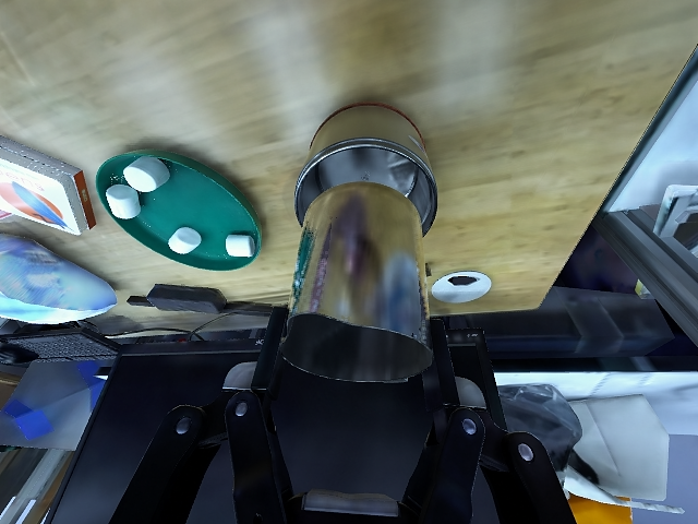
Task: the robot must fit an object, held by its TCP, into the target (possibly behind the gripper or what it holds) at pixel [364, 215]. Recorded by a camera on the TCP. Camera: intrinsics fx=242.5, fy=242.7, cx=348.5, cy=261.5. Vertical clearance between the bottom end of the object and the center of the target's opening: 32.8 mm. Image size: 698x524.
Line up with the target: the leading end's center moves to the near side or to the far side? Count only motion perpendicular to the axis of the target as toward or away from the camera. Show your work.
Leading end at x=361, y=233, target at x=364, y=215
Gap along the axis ≈ 32.8 mm
Pushed straight in, it lands at x=362, y=204
Its miss has a component of 11.2 px to the near side
Scale that way ≈ 1.02 px/mm
Offset = 11.2 / 1.02 = 11.0 mm
=> far side
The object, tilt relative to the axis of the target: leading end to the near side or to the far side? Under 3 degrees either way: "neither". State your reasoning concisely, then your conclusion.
Leading end at x=361, y=233
50 mm back along its center line: x=358, y=294
If it were straight, that would be at x=358, y=295
The difference has a component of 0.7 px to the near side
At about 0.98 px/mm, that's 0.7 / 0.98 = 0.7 mm
Its tail end leans asin(0.7 / 50) = 1° that way, so its leading end points to the far side
=> neither
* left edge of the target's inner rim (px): x=297, y=213
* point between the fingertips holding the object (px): x=357, y=308
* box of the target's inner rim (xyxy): [297, 147, 434, 259]
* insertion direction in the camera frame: [0.07, -0.76, 0.64]
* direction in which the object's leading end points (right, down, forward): [0.07, -0.75, 0.65]
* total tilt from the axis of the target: 1 degree
